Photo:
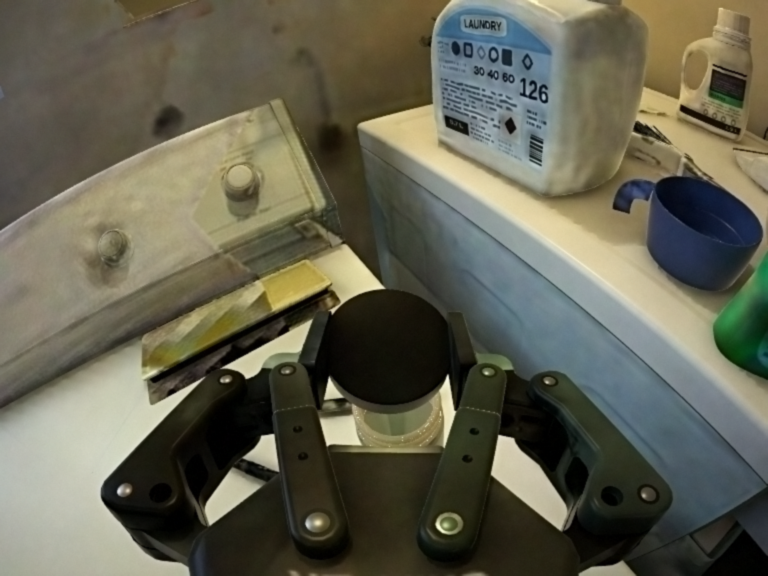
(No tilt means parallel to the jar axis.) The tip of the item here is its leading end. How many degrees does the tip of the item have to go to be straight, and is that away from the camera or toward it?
14°, toward the camera

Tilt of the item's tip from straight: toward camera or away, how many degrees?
Away, 14°

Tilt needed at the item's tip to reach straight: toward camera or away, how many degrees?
Toward, 14°

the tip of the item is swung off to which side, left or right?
left
